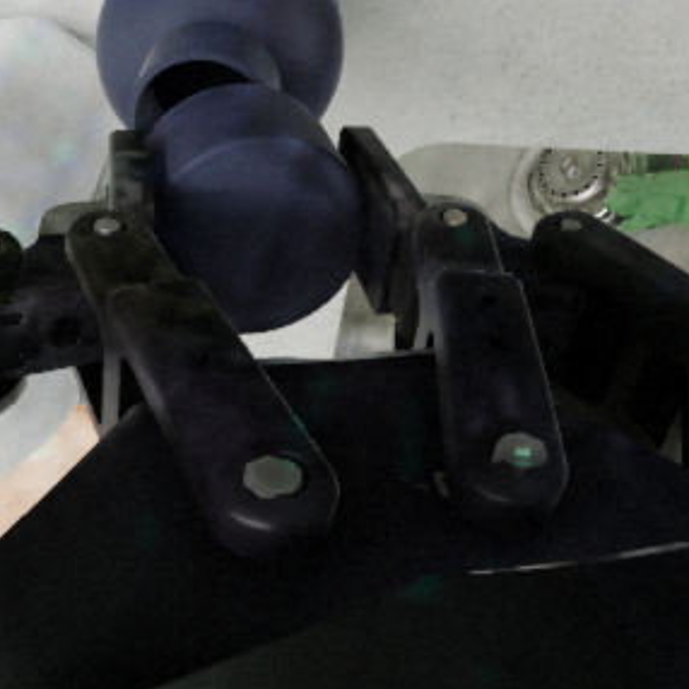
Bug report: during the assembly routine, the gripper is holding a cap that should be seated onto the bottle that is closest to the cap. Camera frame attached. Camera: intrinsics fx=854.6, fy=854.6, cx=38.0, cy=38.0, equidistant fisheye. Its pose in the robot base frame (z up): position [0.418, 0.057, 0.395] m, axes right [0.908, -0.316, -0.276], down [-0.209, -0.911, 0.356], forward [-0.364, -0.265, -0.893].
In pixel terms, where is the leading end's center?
(234, 177)
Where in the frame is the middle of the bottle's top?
(201, 123)
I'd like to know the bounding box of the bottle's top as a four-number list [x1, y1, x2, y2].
[127, 52, 277, 189]
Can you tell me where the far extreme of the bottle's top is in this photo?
(189, 188)
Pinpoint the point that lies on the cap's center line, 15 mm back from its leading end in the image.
(246, 211)
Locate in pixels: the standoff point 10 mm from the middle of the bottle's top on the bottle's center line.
(196, 143)
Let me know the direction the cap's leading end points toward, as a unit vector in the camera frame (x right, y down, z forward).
[0.06, -0.29, 0.96]
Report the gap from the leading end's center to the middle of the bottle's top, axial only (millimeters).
25
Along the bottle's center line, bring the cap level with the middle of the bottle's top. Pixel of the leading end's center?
(242, 124)
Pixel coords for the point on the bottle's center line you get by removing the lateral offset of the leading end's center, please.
(188, 175)
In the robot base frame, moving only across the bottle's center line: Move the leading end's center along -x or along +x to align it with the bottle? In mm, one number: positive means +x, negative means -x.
-9
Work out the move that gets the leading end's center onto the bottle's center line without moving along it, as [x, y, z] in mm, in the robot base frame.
[-9.4, 2.2, 0.0]
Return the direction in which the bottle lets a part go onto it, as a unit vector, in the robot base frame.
[0.00, 0.00, -1.00]
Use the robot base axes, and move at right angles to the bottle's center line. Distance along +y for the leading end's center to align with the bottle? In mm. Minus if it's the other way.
2
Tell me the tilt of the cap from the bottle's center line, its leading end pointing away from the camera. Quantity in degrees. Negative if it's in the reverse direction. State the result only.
6
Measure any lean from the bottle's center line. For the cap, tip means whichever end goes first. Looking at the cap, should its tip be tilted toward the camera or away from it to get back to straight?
toward
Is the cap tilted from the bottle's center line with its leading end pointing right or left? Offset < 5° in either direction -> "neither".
left
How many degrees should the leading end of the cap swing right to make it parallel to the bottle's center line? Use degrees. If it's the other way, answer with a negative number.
12
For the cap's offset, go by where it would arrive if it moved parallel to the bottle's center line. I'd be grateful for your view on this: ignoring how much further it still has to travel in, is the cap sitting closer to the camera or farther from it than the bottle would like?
closer
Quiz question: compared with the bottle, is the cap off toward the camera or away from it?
Toward it
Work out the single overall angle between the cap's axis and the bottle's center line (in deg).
14
